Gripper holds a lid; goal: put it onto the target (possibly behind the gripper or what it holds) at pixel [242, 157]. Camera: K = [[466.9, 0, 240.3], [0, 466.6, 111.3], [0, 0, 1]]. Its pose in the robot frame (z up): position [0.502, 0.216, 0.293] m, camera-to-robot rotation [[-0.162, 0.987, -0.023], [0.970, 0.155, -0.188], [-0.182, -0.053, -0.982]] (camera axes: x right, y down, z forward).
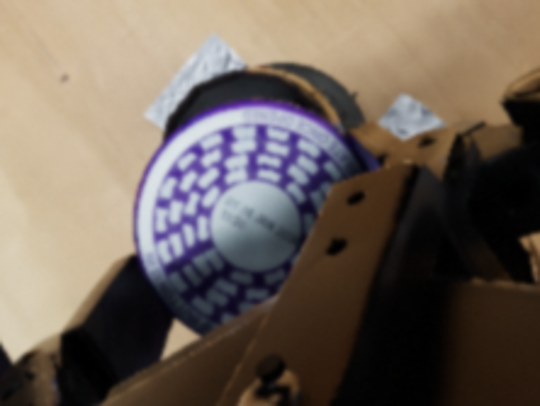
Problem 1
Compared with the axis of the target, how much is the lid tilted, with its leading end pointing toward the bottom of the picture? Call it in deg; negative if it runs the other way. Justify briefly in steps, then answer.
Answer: Leading end at [257, 219]
10 mm back along its center line: [254, 228]
If it were straight, that would be at [251, 226]
The difference has a component of 2.8 px toward the bottom of the picture
At about 3.94 px/mm, that's 2.8 / 3.94 = 0.7 mm
Its back end leans asin(0.7 / 10) = 4° that way, so its leading end points toward the top of the picture
So: -4
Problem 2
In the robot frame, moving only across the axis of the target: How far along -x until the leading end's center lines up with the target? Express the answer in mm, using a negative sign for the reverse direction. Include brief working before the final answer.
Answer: Move right ≈ -9.2 mm, along [-0.16, 0.99, 0.00]
Move toward the bottom of the picture ≈ -15.9 mm, along [0.99, 0.16, 0.00]
x: -9.2 × -0.16 + -15.9 × 0.99 = -14.3 mm
So: +14.3
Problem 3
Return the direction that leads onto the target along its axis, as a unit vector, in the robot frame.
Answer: [0.00, 0.00, -1.00]
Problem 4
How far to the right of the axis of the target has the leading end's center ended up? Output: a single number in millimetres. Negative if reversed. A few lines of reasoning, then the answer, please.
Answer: Leading end at [257, 219], target at [242, 157]
Gap along the axis ≈ 28.2 mm
Pushed straight on, it lands at [269, 204]
Its miss has a component of 26.7 px right
Scale that way ≈ 2.91 px/mm
Offset = 26.7 / 2.91 = 9.2 mm
So: +9.2
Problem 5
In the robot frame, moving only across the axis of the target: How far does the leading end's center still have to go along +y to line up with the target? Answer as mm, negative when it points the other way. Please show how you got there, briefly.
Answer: Move right ≈ -9.2 mm, along [-0.16, 0.99, 0.00]
Move toward the bottom of the picture ≈ -15.9 mm, along [0.99, 0.16, 0.00]
y: -9.2 × 0.99 + -15.9 × 0.16 = -11.7 mm
So: -11.7
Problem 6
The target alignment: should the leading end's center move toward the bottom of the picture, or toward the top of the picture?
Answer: up
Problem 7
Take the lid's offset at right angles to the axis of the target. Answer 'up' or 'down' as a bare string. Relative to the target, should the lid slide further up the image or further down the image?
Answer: up
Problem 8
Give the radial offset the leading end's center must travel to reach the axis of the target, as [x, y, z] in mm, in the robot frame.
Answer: [-14.2, -11.7, 0.0]
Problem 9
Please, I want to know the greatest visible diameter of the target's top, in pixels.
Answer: 177 px
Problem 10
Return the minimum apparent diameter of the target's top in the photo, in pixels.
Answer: 170 px
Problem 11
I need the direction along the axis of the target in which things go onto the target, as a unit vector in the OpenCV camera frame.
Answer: [0.18, 0.05, 0.98]
